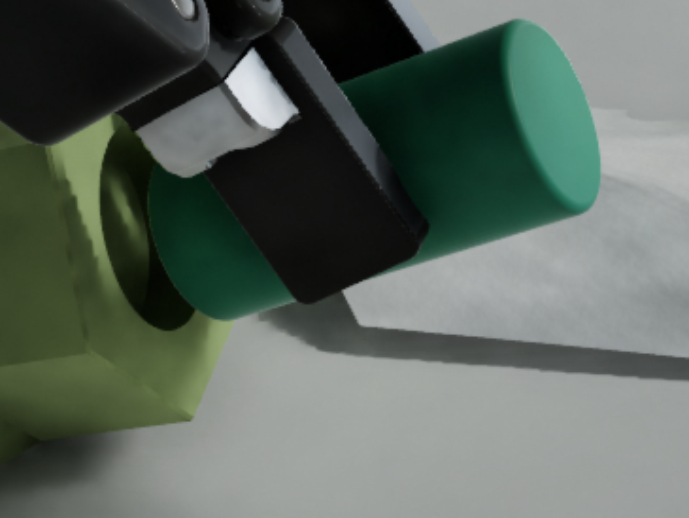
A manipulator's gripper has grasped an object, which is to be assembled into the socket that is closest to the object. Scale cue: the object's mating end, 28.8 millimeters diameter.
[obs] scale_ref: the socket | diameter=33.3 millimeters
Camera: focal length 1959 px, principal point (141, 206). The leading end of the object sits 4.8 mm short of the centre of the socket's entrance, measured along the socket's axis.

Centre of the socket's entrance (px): (155, 224)
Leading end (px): (199, 233)
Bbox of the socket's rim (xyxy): [99, 119, 206, 330]
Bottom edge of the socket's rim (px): (174, 330)
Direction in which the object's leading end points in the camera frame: [-0.80, 0.28, 0.54]
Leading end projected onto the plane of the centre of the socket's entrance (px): (173, 238)
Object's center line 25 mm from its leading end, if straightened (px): (345, 207)
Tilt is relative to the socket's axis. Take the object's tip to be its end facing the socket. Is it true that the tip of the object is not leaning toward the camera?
Yes
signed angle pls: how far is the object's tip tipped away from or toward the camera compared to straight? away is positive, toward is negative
+4°
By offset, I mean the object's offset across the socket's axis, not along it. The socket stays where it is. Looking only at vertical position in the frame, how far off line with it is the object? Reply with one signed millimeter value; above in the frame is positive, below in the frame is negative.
-3 mm
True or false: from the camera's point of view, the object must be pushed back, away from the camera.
False
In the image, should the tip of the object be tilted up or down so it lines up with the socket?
up
